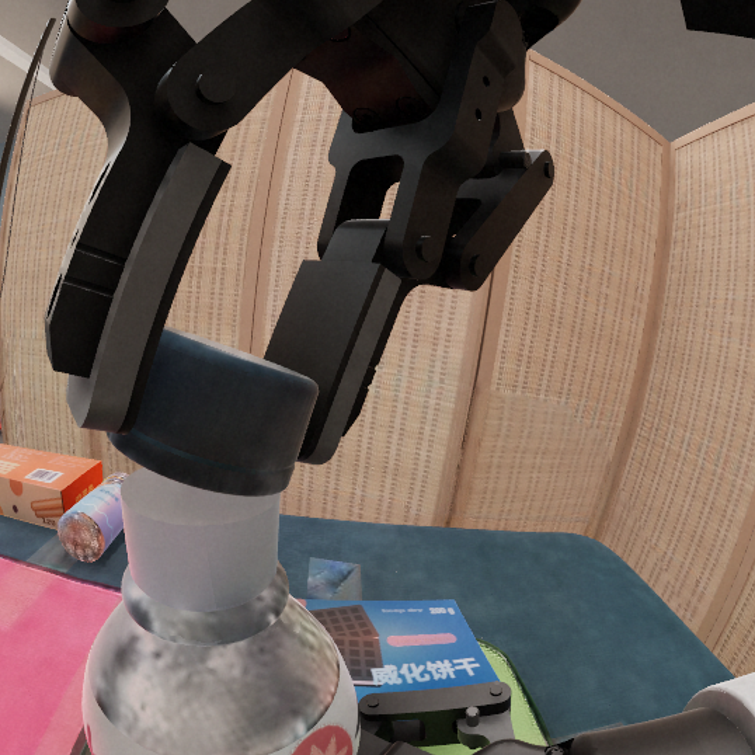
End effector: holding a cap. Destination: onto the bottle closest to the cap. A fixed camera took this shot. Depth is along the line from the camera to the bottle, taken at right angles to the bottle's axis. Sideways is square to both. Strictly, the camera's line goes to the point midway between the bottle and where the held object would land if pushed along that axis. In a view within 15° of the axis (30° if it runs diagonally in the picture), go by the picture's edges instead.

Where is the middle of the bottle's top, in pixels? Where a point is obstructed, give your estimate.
(200, 485)
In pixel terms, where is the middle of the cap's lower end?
(197, 454)
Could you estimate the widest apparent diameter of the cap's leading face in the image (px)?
192 px
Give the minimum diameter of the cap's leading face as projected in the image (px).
57 px
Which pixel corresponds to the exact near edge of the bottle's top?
(201, 526)
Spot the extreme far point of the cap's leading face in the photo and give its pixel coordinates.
(197, 430)
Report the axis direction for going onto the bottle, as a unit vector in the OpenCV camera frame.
[-0.15, 0.95, 0.29]
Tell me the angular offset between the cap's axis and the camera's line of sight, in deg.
73.8°
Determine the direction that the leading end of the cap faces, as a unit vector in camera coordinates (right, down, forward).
[-0.37, 0.92, 0.12]
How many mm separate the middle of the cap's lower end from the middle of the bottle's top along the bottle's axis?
5 mm
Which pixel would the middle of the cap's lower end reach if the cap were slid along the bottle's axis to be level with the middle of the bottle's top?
(197, 481)
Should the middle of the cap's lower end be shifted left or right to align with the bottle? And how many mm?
0 mm
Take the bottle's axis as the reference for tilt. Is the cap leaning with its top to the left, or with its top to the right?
Top to the right
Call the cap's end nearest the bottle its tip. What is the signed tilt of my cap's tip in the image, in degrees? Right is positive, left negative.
-15.6°
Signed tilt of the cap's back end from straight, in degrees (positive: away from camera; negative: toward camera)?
+3.3°
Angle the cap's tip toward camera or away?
away
